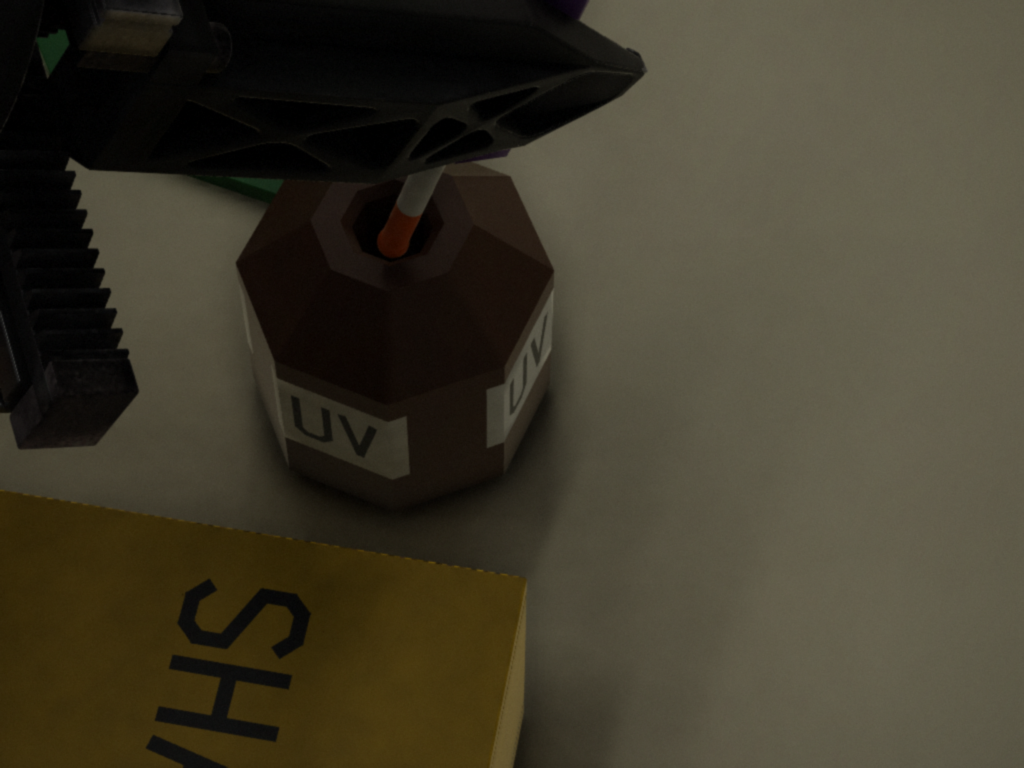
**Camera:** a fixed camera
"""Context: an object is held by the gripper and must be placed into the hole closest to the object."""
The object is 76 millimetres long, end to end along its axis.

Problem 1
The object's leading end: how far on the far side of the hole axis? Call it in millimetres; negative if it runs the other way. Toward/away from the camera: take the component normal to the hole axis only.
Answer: -6.4
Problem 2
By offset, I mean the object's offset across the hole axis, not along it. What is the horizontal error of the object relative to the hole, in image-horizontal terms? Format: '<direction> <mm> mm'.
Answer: left 0.7 mm
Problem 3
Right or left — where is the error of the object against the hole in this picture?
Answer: Left
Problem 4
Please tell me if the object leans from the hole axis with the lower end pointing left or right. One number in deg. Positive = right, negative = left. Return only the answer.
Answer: -16.5
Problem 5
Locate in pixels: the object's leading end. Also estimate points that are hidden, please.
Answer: [389, 250]
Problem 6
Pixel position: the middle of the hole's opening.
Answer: [392, 222]
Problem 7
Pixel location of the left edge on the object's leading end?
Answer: [374, 249]
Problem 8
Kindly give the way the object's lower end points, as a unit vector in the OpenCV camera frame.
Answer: [-0.29, 0.49, 0.82]
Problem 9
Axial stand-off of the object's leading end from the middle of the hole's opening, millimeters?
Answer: 2.5 mm
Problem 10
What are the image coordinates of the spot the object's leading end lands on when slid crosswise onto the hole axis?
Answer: [391, 212]
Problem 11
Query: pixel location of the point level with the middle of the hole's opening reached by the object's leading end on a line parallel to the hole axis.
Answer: [389, 259]
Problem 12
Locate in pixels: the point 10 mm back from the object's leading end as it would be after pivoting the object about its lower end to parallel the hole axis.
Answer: [386, 211]
